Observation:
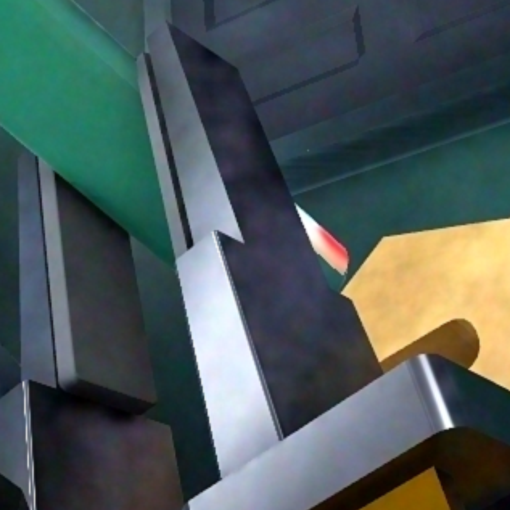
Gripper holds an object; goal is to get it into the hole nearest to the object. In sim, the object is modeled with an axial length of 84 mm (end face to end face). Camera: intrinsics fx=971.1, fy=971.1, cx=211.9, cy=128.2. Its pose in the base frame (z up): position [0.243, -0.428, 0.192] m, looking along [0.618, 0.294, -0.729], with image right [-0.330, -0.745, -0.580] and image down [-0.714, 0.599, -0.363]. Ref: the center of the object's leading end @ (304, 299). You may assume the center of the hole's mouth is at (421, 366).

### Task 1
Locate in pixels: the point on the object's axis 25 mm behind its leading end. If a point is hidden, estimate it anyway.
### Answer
(192, 200)
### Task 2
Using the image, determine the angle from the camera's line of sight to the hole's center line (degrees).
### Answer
44°
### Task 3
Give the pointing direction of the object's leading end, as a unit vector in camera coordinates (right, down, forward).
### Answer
[0.71, 0.65, 0.29]
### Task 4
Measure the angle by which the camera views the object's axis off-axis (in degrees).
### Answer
63°
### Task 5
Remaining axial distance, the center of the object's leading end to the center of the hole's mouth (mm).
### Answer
21.7 mm
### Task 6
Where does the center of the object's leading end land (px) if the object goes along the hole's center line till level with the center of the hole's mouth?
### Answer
(383, 364)
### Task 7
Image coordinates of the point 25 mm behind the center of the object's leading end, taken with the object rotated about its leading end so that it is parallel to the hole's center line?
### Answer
(200, 212)
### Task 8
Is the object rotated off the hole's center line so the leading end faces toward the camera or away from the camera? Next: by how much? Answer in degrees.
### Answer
toward, 11°
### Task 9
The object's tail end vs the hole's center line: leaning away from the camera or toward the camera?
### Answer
away
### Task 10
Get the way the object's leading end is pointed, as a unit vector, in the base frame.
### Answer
[-0.52, -0.06, -0.85]
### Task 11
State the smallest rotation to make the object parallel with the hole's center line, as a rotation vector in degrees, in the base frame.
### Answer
[3, -11, -1]
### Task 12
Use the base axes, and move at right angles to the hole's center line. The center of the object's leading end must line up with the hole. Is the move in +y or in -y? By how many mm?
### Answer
-y, 6.3 mm
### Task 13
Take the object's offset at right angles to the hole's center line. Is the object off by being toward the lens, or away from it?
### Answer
Away from the lens, 7.0 mm.
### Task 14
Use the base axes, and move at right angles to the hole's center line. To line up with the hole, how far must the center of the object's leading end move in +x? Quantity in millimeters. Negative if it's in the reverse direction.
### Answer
-4.6
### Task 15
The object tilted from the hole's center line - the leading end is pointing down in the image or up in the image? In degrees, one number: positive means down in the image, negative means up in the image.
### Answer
1
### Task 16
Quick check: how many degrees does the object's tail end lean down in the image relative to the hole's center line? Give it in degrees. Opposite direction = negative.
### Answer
-1
